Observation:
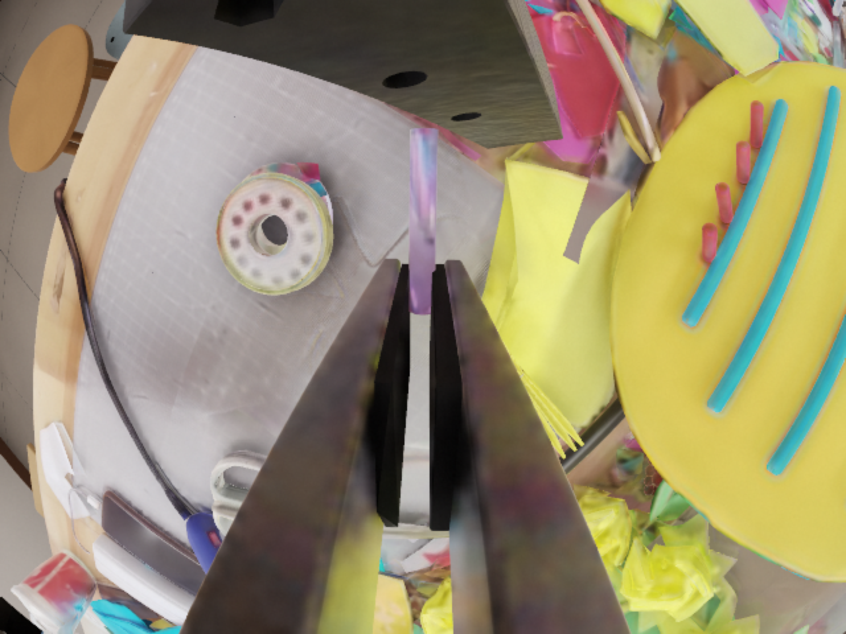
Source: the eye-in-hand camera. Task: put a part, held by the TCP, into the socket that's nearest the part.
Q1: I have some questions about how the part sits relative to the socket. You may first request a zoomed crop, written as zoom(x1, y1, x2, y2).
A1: zoom(300, 20, 560, 280)
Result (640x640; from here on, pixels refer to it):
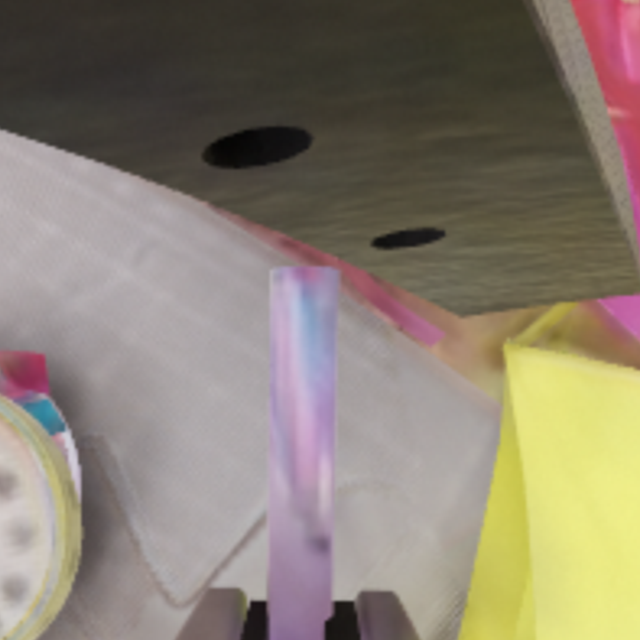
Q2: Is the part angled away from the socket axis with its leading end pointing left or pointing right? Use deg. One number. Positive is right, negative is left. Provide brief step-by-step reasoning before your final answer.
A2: Leading end at (304, 269)
30 mm back along its center line: (300, 605)
If it were straight, that would be at (353, 607)
The difference has a component of 53.3 px left
At about 11.3 px/mm, that's 53.3 / 11.3 = 4.7 mm
Its tail end leans asin(4.7 / 30) = 9° that way, so its leading end points right
So: 9
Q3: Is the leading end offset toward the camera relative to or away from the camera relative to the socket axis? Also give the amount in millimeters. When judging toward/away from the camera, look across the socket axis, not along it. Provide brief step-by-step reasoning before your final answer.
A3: Leading end at (304, 269), socket at (257, 148)
Gap along the axis ≈ 10.3 mm
Pushed straight in, it lands at (287, 161)
Its miss has a component of 17.2 px away from the camera
Scale that way ≈ 3.89 px/mm
Offset = 17.2 / 3.89 = 4.4 mm
So: away, 4.4 mm
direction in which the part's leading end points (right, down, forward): [0.01, -0.94, -0.34]
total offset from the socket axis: 5.0 mm
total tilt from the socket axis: 10°
